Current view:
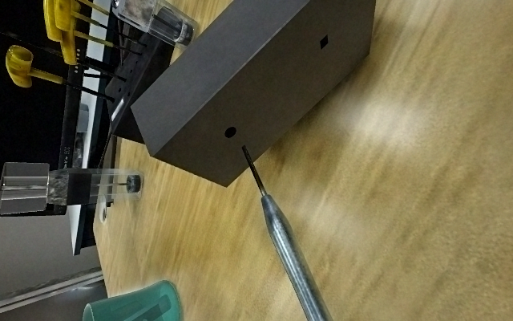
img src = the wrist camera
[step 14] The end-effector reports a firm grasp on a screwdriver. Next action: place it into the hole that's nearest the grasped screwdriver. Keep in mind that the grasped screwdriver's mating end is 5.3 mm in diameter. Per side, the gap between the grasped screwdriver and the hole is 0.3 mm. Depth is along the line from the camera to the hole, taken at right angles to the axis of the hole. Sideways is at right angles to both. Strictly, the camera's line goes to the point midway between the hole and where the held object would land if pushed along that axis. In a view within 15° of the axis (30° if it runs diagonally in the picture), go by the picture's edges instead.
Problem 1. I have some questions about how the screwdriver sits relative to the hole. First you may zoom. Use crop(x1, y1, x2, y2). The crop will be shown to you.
crop(210, 120, 320, 230)
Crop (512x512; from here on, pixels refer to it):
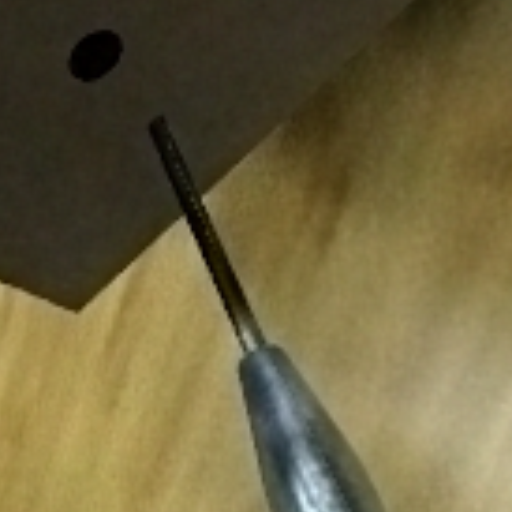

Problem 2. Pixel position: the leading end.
x=154, y=121

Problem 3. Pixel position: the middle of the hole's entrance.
x=95, y=56

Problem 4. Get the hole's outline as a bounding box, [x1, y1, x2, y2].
[68, 30, 122, 80]

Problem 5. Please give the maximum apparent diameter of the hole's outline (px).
60 px

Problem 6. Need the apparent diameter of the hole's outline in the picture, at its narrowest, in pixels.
42 px

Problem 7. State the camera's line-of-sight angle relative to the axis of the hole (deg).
47 degrees

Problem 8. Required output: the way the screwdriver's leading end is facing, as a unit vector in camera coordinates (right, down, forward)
[-0.36, -0.76, 0.55]

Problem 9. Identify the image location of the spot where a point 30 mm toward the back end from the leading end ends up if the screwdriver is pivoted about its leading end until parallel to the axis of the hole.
x=366, y=369

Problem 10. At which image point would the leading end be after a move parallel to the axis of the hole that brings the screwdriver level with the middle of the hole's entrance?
x=96, y=52
